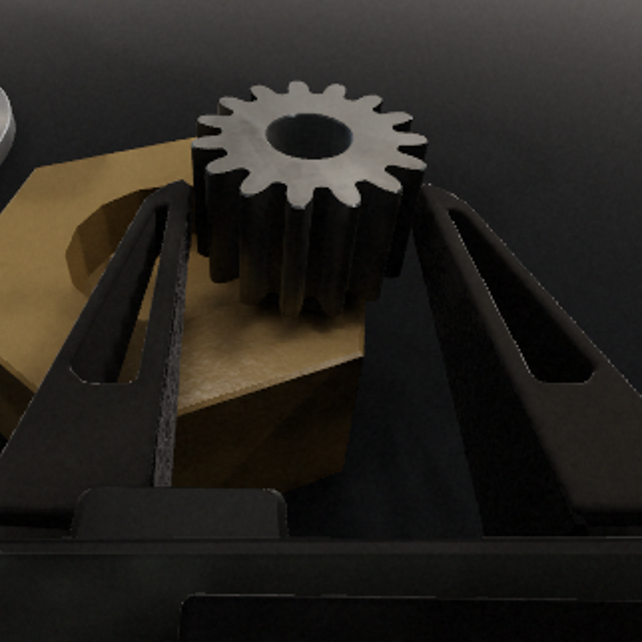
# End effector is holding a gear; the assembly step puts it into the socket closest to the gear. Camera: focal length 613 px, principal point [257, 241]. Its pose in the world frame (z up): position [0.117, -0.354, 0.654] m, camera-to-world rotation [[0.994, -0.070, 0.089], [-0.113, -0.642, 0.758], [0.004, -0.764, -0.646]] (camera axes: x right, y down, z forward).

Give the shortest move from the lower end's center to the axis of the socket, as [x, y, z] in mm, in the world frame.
[-26.6, 8.0, 0.0]
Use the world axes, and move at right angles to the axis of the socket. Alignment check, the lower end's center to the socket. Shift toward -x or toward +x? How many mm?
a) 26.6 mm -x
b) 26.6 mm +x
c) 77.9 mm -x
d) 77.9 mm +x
a
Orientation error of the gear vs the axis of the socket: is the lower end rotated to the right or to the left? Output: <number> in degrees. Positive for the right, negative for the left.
-0.7
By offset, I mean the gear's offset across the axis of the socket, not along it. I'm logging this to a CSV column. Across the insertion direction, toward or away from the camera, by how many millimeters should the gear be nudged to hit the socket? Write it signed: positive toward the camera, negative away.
-6.2
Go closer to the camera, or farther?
Farther.
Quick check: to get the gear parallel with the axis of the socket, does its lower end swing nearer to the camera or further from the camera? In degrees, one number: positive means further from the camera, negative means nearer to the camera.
-1.0
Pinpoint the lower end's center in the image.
[300, 242]
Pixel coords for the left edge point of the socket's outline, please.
[66, 246]
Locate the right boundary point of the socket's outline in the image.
[274, 241]
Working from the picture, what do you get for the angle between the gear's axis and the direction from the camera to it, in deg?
48.9
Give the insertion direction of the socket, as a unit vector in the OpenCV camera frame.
[0.00, 0.76, 0.65]
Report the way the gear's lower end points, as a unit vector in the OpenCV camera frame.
[-0.02, 0.75, 0.66]
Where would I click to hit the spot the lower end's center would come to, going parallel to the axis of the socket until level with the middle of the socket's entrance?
[299, 259]
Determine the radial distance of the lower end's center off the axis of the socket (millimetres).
27.8
